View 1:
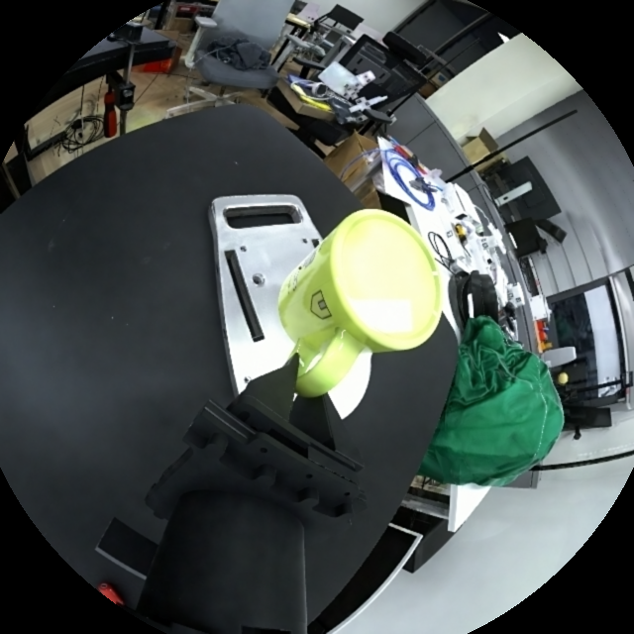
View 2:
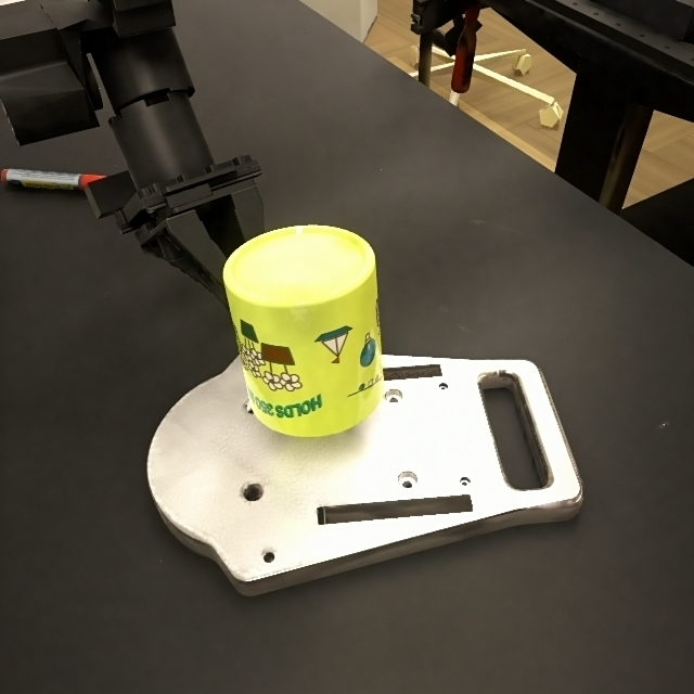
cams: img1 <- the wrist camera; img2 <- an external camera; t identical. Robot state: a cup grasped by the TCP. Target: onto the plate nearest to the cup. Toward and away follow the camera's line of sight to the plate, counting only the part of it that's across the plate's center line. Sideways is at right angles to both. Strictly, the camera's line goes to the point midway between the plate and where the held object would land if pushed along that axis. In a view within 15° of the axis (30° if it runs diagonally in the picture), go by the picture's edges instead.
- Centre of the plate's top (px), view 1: (297, 298)
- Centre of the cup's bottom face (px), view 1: (324, 308)
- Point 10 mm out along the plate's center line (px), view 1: (301, 295)
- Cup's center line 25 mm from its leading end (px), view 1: (338, 301)
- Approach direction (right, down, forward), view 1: [-0.51, 0.25, 0.82]
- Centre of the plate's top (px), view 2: (356, 439)
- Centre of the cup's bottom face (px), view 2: (316, 389)
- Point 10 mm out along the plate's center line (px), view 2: (355, 430)
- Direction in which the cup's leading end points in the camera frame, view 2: [0.08, 0.78, 0.62]
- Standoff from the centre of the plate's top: 48.0 mm
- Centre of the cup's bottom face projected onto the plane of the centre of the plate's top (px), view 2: (321, 434)
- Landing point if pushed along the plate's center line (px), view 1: (300, 320)
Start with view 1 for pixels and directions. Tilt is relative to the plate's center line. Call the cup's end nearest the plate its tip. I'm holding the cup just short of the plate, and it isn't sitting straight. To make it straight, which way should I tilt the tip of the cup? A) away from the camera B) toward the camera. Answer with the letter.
B
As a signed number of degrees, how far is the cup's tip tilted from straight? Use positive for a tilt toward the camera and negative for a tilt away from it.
-9°
